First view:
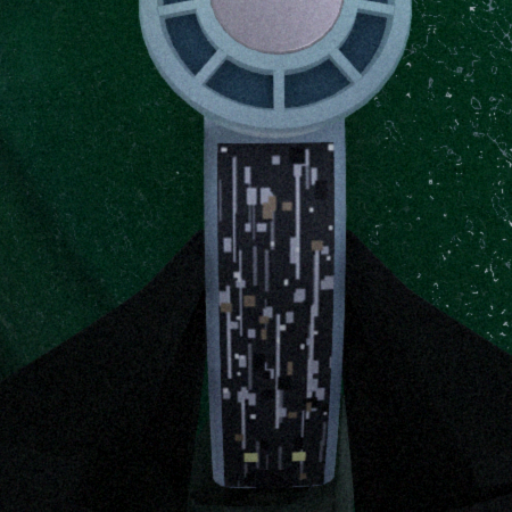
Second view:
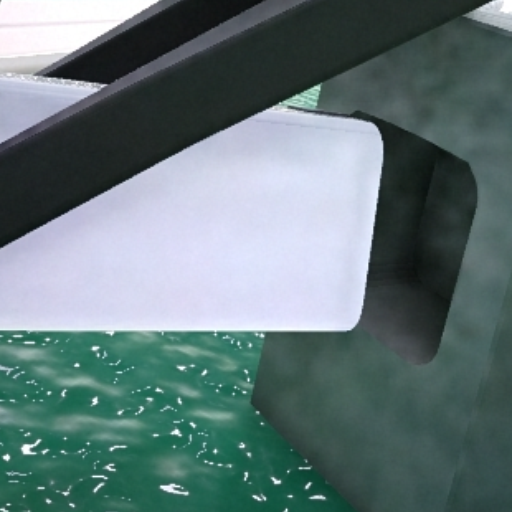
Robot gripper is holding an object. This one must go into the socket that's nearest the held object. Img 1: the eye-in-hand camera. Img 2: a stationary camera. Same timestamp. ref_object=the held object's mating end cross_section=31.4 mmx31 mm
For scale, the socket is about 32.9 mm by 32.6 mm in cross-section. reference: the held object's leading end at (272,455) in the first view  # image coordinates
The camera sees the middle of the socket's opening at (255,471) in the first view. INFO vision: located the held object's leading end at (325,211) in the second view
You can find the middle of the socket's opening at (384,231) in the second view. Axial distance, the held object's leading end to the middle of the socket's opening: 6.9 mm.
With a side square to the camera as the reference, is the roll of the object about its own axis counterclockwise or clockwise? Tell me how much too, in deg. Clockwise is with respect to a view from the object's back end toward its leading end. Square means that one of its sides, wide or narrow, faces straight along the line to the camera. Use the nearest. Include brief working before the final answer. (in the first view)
Across its leading end, its midline runs from (216,454) to (329,452)
Square to the camera, that would run from (216,453) to (329,453)
So it's rolled about 2° counterclockwise
Answer: counterclockwise, 2°
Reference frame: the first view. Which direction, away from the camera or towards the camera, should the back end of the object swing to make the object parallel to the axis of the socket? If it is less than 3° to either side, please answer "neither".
away
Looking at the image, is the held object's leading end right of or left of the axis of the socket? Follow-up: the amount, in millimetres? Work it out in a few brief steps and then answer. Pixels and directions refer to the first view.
Leading end at (272,455), socket at (255,471)
Gap along the axis ≈ 6.9 mm
Pushed straight in, it lands at (277,472)
Its miss has a component of 21.0 px right
Scale that way ≈ 3.52 px/mm
Offset = 21.0 / 3.52 = 6.0 mm
Answer: right, 6.0 mm
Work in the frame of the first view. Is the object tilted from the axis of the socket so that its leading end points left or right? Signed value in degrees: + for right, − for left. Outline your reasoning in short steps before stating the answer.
Leading end at (272,455)
50 mm back along its center line: (274,300)
If it were straight, that would be at (230,302)
The difference has a component of 41.2 px right
At about 4.01 px/mm, that's 41.2 / 4.01 = 10.3 mm
Its back end leans asin(10.3 / 50) = 12° that way, so its leading end points left
Answer: -12
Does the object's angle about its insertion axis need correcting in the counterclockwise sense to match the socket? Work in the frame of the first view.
No.
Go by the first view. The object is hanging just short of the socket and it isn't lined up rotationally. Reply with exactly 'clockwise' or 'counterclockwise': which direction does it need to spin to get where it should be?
clockwise
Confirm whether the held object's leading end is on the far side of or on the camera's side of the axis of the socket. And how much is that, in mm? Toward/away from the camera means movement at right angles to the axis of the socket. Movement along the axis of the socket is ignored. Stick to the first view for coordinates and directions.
camera's side, 3.1 mm
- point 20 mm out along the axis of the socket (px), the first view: (239,420)
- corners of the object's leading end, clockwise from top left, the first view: (220,426), (322,424), (337,485), (210,488)
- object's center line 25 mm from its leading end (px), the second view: (169,201)
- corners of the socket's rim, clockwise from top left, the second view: (343,100), (487,168), (430,379), (302,283)
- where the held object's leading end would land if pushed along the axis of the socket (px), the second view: (359,210)
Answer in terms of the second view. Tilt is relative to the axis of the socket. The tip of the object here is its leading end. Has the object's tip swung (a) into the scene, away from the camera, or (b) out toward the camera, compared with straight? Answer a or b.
b
